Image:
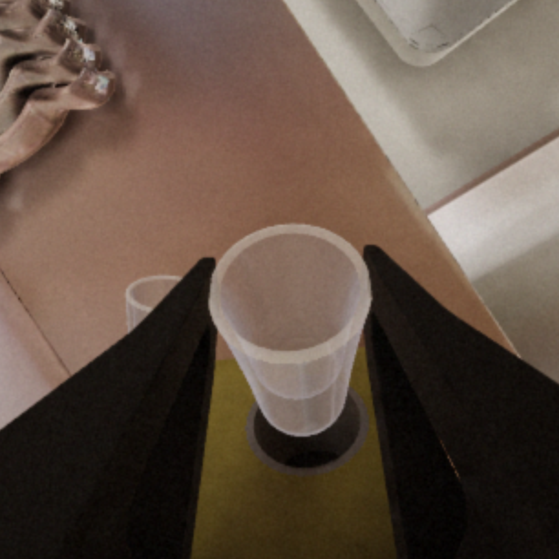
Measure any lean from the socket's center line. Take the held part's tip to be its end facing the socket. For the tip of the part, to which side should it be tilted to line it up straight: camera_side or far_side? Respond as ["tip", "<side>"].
["tip", "camera_side"]
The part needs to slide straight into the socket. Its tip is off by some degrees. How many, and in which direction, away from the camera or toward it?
21 degrees, away from the camera.
